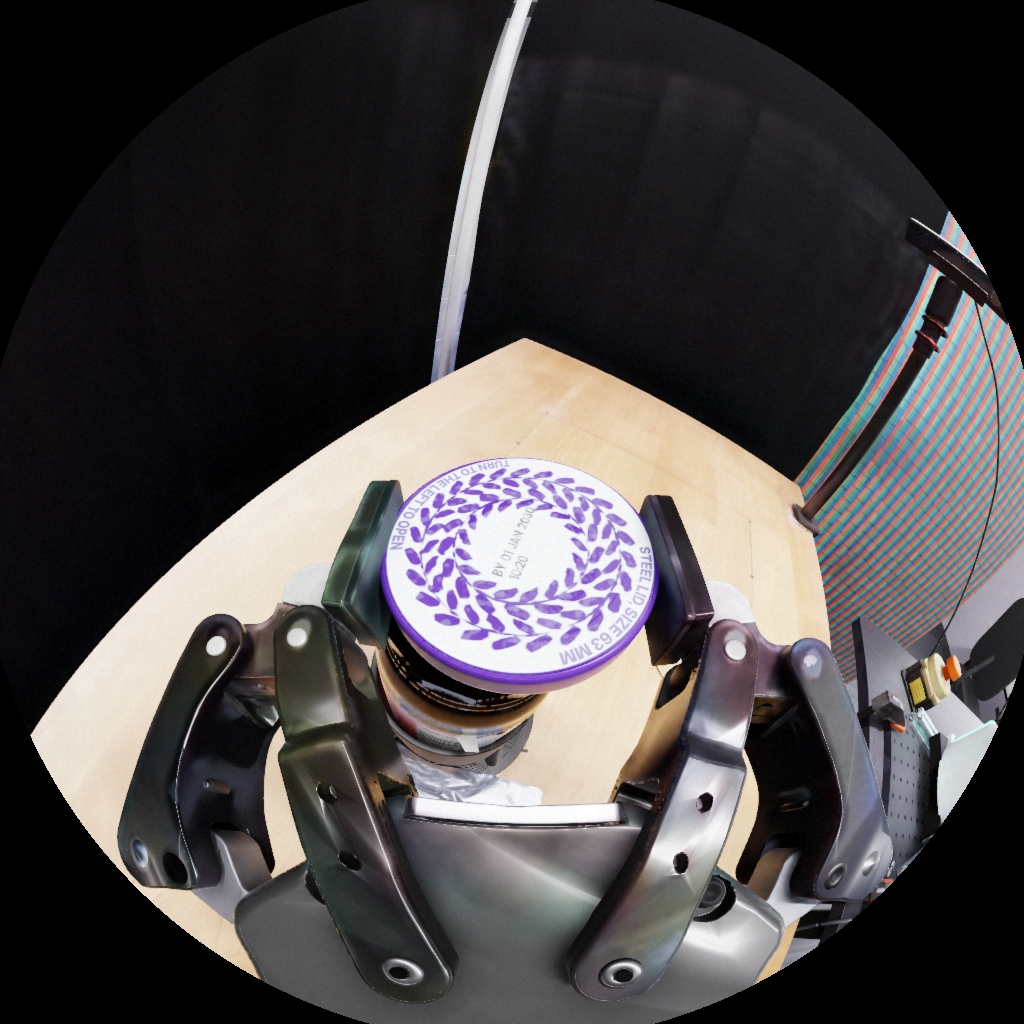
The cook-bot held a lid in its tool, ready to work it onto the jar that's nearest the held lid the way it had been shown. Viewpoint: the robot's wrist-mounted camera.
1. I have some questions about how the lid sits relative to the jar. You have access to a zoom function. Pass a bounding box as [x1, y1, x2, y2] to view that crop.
[260, 360, 660, 760]
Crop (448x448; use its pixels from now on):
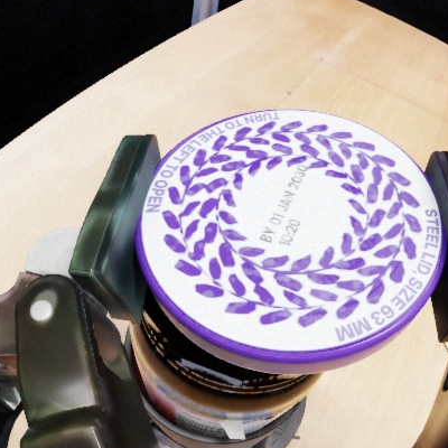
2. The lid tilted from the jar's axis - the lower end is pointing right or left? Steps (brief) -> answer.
Lower end at [290, 232]
10 mm back along its center line: [293, 203]
If it were straight, that would be at [302, 205]
The difference has a component of 9.2 px left
At about 4.88 px/mm, that's 9.2 / 4.88 = 1.9 mm
Its top leans asin(1.9 / 10) = 11° that way, so its lower end points right
=> right
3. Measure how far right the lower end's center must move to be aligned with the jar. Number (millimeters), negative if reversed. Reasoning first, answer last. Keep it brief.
Lower end at [290, 232], jar at [248, 273]
Gap along the axis ≈ 24.0 mm
Pushed straight on, it lands at [269, 281]
Its miss has a component of 21.9 px right
Scale that way ≈ 3.71 px/mm
Offset = 21.9 / 3.71 = 5.9 mm
=> -5.9
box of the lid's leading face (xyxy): [144, 136, 432, 374]
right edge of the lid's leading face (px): [433, 266]
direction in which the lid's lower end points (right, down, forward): [-0.03, 0.71, 0.71]
